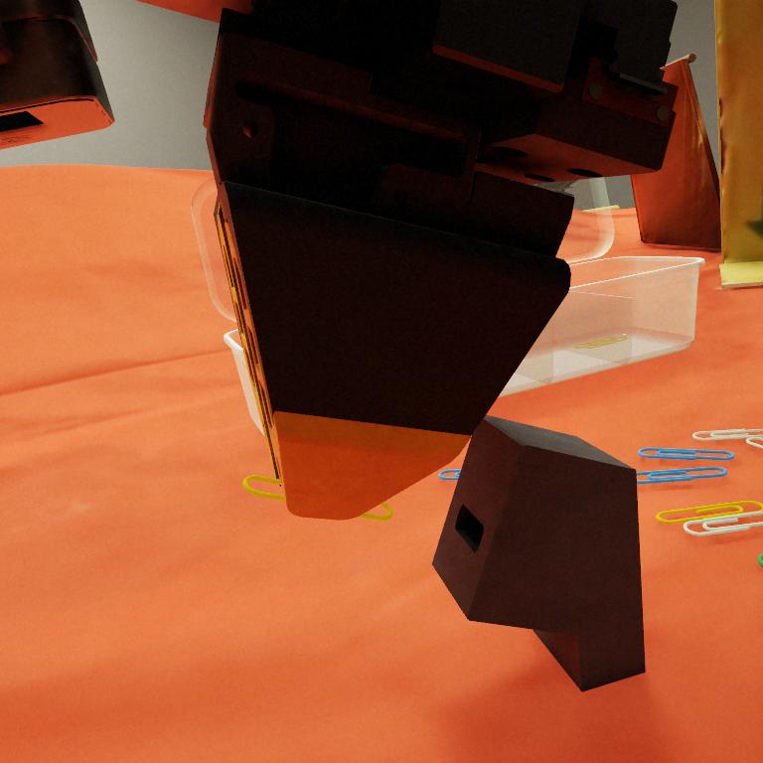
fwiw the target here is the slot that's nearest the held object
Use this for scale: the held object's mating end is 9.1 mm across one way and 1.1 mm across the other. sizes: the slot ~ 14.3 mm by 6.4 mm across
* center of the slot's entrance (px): [468, 527]
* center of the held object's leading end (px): [392, 511]
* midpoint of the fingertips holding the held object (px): [310, 502]
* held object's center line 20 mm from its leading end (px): [309, 496]
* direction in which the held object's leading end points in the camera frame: [0.91, 0.22, 0.34]
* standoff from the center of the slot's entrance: 16 mm
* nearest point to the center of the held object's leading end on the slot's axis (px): [404, 515]
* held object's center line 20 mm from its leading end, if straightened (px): [308, 495]
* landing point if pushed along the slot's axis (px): [454, 522]
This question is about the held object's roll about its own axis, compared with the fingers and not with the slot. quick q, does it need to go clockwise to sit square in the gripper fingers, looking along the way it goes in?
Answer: no
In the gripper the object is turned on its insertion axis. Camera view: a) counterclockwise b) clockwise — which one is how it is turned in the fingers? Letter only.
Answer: b
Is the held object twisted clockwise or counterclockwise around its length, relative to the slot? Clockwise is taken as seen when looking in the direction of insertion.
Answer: clockwise
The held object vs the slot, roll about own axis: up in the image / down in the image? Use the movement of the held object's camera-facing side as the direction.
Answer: down
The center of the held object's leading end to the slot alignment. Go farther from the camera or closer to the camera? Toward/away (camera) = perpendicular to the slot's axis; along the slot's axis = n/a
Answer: closer
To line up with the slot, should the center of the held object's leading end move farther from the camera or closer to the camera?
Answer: closer
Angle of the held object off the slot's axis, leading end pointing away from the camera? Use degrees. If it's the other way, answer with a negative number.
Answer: 3.4
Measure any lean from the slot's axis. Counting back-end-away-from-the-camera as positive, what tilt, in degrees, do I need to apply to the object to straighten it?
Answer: 3.4 degrees
